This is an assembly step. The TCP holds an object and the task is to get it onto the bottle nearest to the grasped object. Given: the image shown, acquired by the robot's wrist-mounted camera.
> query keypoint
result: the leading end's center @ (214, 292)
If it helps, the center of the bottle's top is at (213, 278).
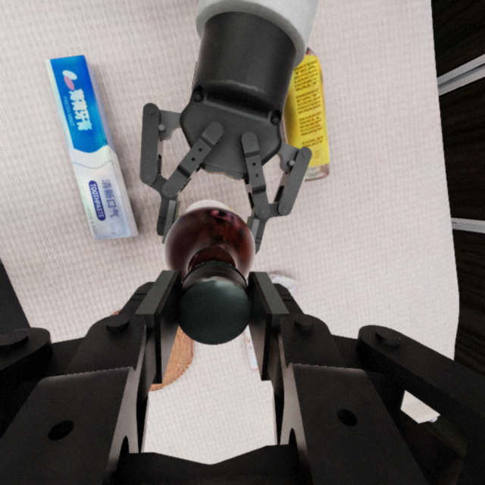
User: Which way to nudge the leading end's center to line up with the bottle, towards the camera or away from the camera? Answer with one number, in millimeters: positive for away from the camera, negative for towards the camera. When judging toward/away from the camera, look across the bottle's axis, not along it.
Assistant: -3.6
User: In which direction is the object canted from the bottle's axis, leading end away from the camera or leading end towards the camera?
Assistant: Towards
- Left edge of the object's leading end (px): (180, 294)
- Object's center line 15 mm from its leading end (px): (214, 310)
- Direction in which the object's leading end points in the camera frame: [-0.10, -0.28, 0.96]
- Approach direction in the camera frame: [-0.13, -0.18, 0.98]
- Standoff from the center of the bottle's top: 9.1 mm
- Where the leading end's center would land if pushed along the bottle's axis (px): (214, 285)
